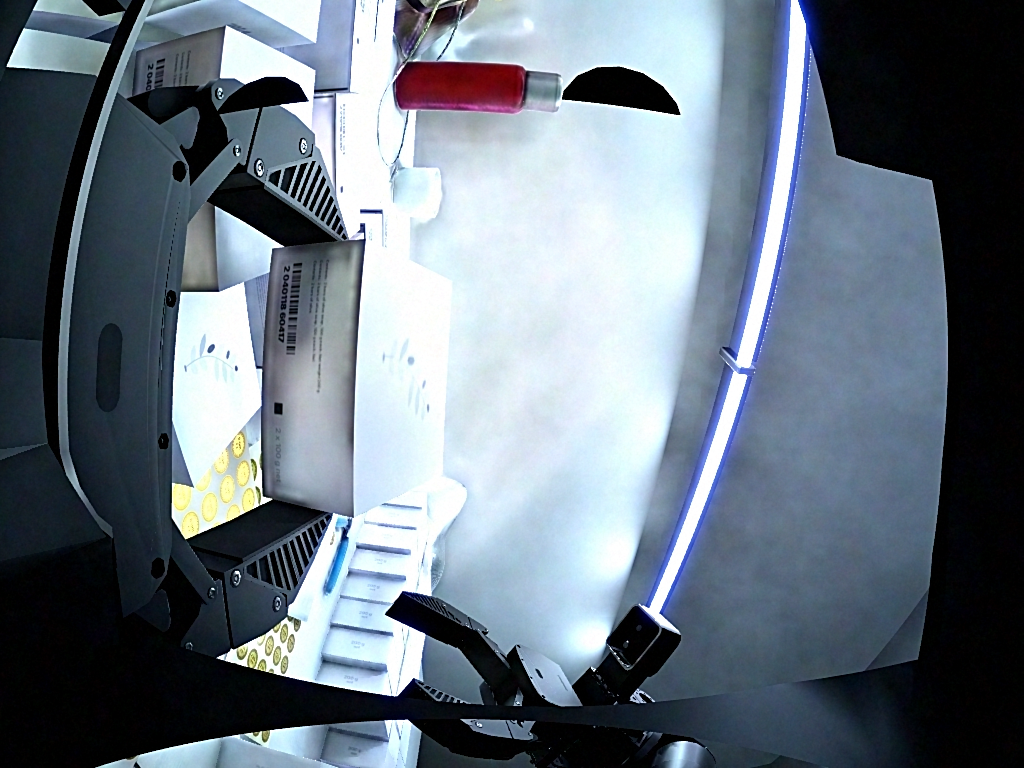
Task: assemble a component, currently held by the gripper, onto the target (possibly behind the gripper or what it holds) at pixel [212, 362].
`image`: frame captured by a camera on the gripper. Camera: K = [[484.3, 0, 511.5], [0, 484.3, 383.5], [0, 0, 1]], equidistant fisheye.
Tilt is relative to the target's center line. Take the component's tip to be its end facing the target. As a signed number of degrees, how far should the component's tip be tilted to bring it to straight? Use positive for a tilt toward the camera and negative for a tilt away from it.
+15°
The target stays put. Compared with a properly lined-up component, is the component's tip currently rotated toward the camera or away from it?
The tip is rotated 15° away from the camera.
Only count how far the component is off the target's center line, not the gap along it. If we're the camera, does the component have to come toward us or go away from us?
away from us
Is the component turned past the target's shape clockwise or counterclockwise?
clockwise
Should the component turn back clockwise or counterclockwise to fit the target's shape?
counterclockwise
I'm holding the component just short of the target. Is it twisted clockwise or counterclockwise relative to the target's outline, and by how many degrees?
Clockwise, 26 degrees.
